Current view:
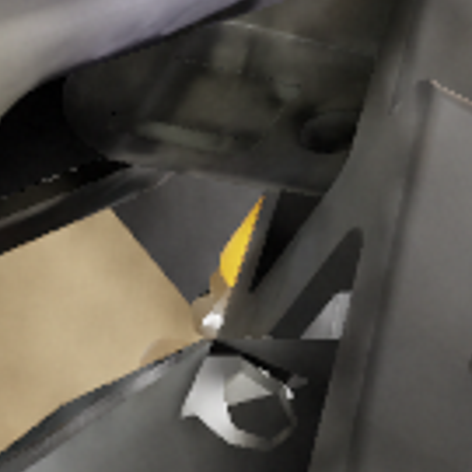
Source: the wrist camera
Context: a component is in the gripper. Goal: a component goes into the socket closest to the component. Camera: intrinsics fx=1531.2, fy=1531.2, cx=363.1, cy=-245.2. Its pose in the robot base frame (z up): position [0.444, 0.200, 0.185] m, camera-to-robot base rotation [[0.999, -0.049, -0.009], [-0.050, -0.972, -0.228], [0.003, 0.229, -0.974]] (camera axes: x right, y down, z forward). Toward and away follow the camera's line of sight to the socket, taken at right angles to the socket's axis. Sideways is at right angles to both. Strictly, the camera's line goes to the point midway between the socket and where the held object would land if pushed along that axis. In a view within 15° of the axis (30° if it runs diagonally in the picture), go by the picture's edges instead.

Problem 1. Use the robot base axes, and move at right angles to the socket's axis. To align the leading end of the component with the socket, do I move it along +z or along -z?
+z
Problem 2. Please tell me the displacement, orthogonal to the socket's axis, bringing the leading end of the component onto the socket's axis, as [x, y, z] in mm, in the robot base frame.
[-2.6, -0.8, 6.2]
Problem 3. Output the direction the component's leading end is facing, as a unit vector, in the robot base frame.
[-0.50, -0.81, -0.32]
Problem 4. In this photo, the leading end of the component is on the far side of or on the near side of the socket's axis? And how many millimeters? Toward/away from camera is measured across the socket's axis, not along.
Far side, 6.8 mm
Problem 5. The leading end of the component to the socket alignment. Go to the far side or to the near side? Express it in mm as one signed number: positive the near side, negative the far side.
6.8
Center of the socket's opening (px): [176, 372]
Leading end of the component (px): [209, 324]
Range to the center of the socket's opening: 19.9 cm
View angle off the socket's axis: 39 degrees
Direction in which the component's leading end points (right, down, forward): [-0.46, 0.74, 0.50]
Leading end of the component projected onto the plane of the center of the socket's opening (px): [202, 334]
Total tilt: 1 degree
